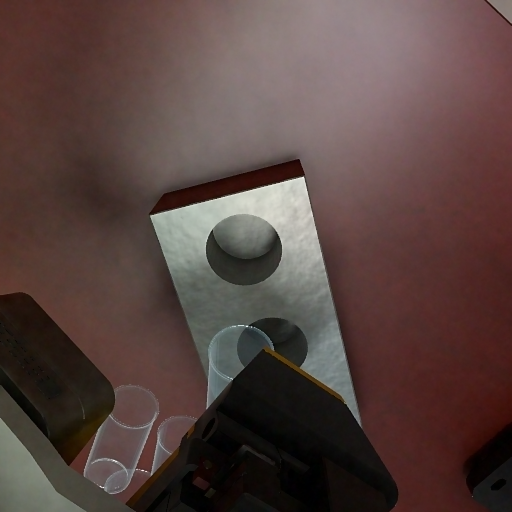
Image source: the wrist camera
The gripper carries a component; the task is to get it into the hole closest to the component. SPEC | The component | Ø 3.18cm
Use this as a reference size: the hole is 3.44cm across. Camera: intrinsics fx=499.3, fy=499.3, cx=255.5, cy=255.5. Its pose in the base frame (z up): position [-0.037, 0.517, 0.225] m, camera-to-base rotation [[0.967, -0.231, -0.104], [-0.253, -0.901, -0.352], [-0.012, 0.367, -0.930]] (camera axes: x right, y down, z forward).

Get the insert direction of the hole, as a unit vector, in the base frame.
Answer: [0.00, 0.00, -1.00]

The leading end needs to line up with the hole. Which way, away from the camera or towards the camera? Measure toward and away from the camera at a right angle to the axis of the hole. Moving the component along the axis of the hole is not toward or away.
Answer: towards

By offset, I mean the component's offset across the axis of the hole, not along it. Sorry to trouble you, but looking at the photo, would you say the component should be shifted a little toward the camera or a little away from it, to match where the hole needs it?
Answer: toward

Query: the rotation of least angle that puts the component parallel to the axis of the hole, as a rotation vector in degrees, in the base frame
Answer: [0, 0, 0]

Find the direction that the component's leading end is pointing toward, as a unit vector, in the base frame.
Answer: [0.00, 0.00, -1.00]

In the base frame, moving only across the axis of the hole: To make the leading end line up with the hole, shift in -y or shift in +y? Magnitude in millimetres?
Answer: 3 mm -y
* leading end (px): [241, 353]
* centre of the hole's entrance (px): [272, 348]
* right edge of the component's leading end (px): [274, 353]
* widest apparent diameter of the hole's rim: 71 px
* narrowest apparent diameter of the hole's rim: 61 px
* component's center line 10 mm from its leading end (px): [240, 365]
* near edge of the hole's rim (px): [273, 317]
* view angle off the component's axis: 32.8°
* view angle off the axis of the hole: 32.1°
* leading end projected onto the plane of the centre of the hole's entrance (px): [241, 350]
